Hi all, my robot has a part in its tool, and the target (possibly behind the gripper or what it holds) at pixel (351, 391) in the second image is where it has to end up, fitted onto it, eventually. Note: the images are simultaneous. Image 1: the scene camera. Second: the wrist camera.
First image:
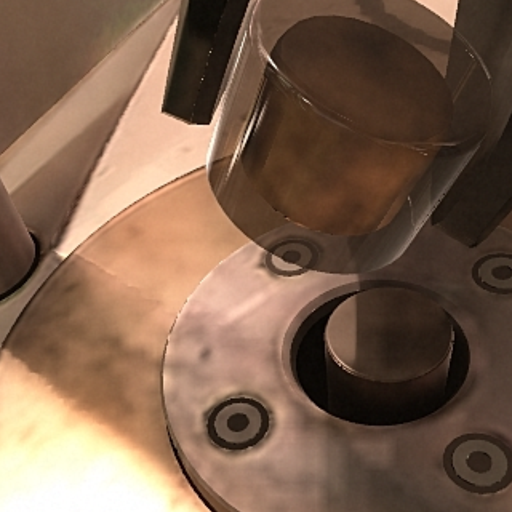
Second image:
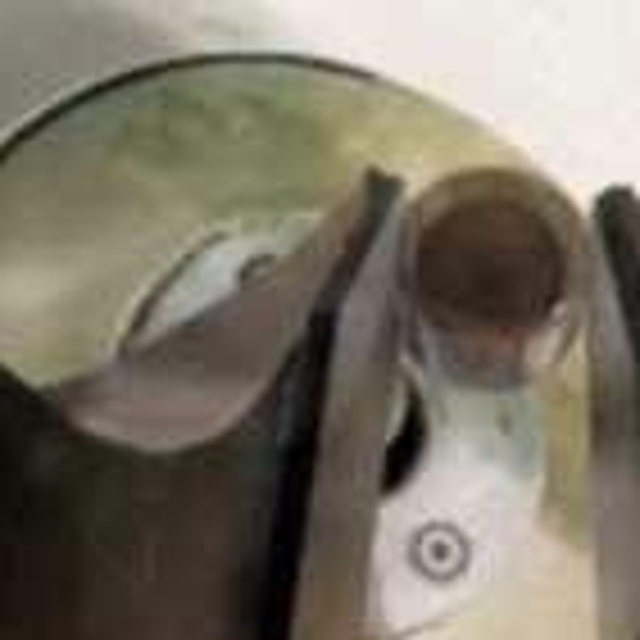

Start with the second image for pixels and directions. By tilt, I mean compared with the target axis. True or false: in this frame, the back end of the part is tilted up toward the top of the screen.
True
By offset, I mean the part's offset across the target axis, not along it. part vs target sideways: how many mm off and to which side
9.0 mm, right
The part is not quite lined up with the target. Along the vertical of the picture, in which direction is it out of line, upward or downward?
Upward
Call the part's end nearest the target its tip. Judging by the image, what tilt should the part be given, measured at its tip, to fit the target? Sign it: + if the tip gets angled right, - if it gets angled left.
-25°
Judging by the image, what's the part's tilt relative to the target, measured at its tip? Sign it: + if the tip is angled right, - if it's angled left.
25°
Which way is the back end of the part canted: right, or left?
It's canted left.
